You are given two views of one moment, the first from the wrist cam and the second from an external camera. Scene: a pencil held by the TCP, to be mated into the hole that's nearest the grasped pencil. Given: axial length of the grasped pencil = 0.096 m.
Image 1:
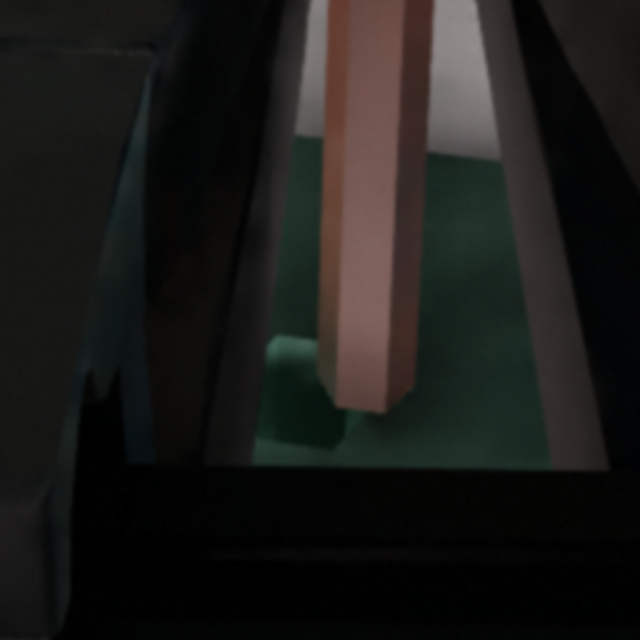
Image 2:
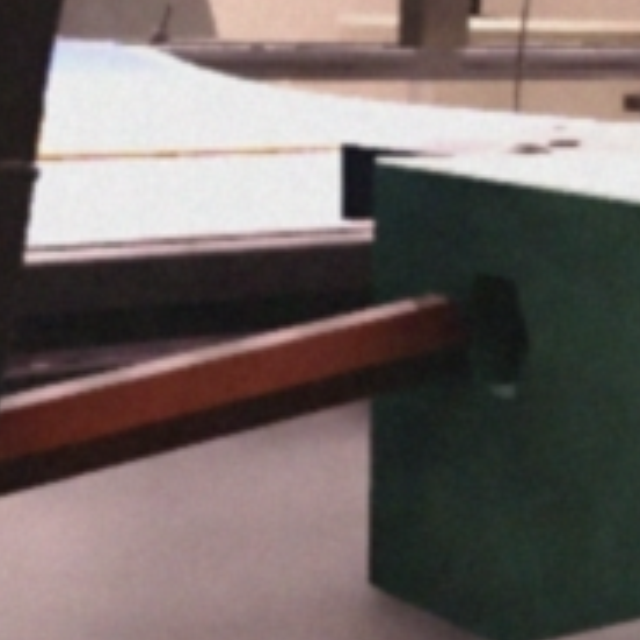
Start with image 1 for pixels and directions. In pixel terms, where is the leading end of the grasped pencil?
x=365, y=383
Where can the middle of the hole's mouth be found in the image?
x=304, y=391
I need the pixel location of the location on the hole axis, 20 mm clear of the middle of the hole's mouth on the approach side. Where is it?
x=311, y=197
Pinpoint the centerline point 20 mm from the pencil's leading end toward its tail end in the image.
x=376, y=158
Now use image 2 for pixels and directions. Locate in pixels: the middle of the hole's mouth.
x=494, y=334
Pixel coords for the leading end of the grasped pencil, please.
x=451, y=332
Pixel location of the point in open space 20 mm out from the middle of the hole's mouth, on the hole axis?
x=267, y=353
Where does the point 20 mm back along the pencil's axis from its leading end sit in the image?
x=229, y=388
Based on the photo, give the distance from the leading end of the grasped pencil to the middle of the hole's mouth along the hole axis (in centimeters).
0.1 cm
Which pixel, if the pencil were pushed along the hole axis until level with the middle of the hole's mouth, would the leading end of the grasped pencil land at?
x=466, y=331
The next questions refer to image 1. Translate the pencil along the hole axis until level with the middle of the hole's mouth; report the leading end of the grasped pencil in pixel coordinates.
x=364, y=396
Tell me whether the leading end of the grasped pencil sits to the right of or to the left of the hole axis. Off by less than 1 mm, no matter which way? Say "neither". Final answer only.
Right
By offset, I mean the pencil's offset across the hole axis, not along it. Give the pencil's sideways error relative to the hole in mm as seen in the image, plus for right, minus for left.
+4 mm
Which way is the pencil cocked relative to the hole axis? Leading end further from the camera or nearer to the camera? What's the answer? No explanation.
Nearer
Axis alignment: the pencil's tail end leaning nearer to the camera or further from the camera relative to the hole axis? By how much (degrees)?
Further, 8°
